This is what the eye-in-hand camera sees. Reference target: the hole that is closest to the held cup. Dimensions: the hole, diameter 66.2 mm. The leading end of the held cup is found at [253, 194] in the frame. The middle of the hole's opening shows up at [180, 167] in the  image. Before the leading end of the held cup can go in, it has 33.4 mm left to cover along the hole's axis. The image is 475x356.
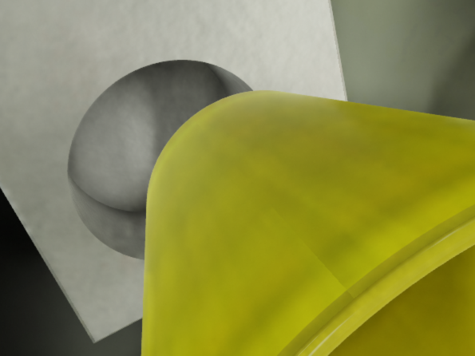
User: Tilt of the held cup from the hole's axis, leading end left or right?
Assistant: right
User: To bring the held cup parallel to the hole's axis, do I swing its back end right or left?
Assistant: right
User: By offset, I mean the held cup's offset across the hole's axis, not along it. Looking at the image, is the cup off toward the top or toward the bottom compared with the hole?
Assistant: It's off toward the top of the image.
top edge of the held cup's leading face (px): [254, 89]
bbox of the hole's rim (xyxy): [67, 60, 274, 261]
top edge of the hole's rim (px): [174, 59]
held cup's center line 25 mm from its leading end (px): [293, 241]
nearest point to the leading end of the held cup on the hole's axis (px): [219, 212]
